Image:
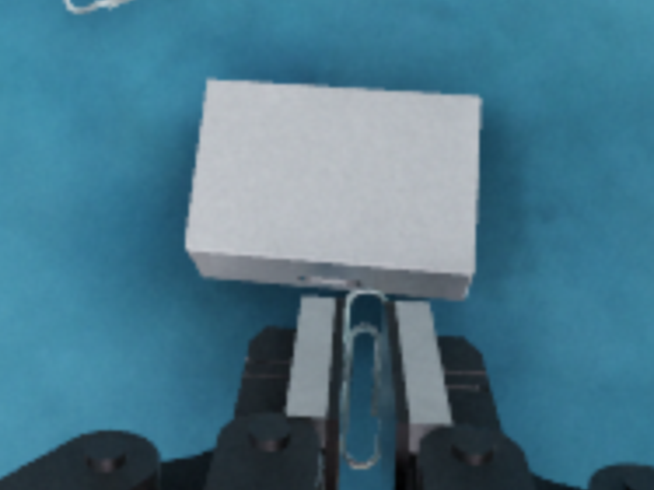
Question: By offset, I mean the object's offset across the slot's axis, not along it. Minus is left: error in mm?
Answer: 6.3 mm

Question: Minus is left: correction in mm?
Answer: -6.3 mm

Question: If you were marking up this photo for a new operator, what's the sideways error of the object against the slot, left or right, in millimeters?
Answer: Right, 6.3 mm
